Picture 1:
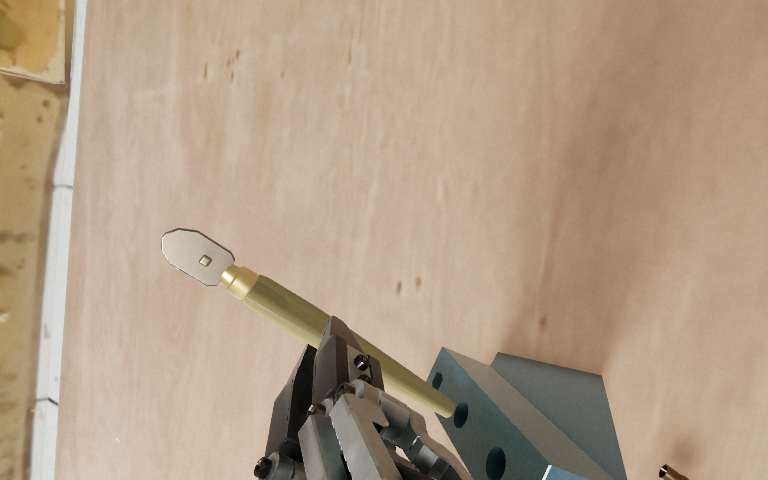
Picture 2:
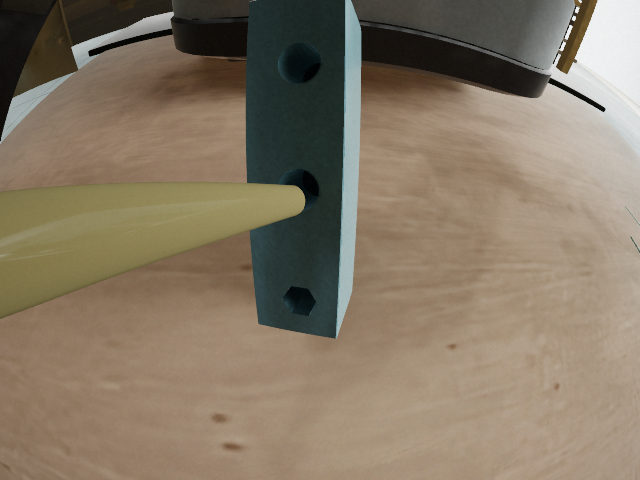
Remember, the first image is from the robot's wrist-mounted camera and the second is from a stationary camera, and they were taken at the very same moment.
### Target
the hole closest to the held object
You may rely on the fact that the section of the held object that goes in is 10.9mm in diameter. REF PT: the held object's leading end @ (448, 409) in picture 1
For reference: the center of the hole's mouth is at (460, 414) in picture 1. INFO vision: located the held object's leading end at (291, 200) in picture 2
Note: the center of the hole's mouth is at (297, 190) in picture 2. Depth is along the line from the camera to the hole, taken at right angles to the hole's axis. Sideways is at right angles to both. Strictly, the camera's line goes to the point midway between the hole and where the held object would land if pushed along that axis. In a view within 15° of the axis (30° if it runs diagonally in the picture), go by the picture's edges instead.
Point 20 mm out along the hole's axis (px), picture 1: (425, 401)
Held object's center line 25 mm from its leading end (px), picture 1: (411, 386)
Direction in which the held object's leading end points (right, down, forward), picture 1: [0.76, 0.57, 0.31]
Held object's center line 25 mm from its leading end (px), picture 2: (229, 209)
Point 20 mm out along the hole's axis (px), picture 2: (270, 204)
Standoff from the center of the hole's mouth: 6.1 mm
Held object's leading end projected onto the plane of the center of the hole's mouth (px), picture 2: (298, 196)
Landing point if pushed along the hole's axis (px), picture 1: (459, 413)
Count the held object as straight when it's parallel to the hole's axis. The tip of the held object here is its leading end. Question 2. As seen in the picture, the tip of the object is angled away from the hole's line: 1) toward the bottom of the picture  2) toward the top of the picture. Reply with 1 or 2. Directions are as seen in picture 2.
1
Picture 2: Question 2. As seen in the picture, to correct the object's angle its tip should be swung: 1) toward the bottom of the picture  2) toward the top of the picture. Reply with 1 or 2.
2
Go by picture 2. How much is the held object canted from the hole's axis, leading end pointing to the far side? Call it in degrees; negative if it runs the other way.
-6.5
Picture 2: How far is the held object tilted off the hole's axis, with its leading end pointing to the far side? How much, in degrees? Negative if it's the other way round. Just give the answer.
-6.5
